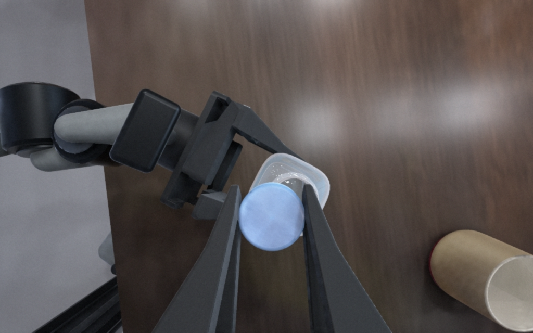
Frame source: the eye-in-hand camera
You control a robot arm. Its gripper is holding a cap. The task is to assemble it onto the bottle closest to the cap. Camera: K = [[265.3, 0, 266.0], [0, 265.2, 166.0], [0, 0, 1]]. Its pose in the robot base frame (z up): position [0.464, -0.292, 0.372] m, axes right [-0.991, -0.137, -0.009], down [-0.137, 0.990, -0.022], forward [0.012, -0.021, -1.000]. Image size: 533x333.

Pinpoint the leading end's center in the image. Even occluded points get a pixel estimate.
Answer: (271, 212)

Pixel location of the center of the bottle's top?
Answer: (295, 201)

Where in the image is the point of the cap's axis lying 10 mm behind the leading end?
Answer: (271, 215)

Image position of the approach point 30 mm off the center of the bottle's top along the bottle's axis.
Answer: (301, 208)

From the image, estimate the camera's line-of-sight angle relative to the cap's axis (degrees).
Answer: 9

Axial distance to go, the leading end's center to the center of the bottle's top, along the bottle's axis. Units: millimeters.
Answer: Unclear when looking along the axis: probably 3 to 19 mm. A look from the side would help.

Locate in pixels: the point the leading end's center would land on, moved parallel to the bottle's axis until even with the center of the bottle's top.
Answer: (271, 209)

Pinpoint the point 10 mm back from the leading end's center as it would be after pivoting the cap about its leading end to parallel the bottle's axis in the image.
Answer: (272, 215)

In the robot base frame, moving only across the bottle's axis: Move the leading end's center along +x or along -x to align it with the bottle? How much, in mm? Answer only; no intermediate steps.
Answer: 12 mm -x

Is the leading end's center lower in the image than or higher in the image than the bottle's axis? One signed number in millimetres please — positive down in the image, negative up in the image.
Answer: 4

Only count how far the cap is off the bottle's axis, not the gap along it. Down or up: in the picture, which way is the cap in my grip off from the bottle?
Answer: down

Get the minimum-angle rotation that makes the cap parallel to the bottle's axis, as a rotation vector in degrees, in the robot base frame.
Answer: [0, -1, 0]

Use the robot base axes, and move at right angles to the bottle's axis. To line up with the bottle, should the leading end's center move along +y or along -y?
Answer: -y

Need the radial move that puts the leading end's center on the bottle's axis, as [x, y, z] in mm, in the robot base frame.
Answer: [-12.2, -6.1, 0.0]

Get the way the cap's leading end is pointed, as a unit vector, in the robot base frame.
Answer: [-0.02, -0.01, -1.00]
